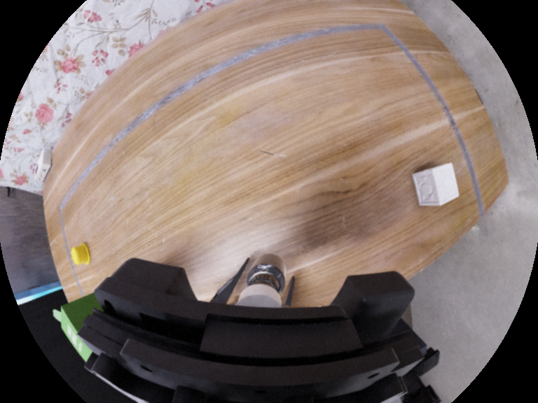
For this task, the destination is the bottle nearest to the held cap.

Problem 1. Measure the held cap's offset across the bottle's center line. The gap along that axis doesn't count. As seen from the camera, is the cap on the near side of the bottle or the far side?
near
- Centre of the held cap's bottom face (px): (259, 302)
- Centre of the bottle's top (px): (262, 293)
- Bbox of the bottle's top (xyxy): [246, 278, 278, 306]
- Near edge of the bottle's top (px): (266, 279)
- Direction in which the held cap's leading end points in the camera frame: [0.01, 0.00, 1.00]
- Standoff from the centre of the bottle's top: 3.01 cm
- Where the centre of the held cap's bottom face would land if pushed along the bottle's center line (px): (264, 288)
